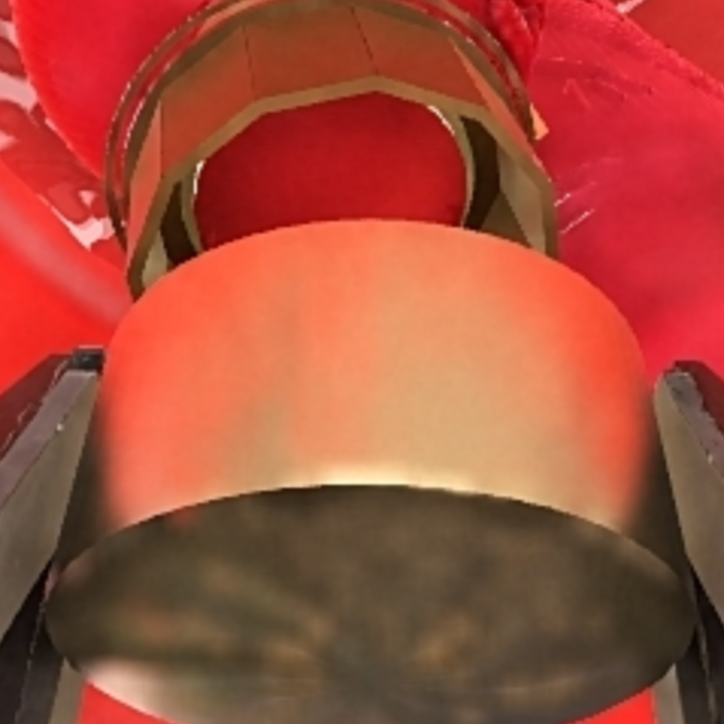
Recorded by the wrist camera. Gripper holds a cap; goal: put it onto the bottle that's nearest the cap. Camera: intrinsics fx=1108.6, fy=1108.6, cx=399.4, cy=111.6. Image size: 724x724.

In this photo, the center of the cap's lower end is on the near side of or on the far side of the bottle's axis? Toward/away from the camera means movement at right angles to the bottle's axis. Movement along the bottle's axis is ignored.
Far side
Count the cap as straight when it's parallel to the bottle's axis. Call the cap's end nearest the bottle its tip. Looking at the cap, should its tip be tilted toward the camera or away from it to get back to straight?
away
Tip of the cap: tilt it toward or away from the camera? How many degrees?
Away, 14.8°
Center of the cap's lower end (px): [376, 391]
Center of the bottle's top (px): [353, 277]
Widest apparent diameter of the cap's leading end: 536 px
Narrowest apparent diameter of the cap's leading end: 303 px
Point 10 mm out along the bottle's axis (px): [370, 342]
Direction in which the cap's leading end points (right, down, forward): [0.00, -0.68, 0.73]
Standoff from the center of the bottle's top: 10.3 mm
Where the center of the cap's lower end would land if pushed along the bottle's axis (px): [359, 322]
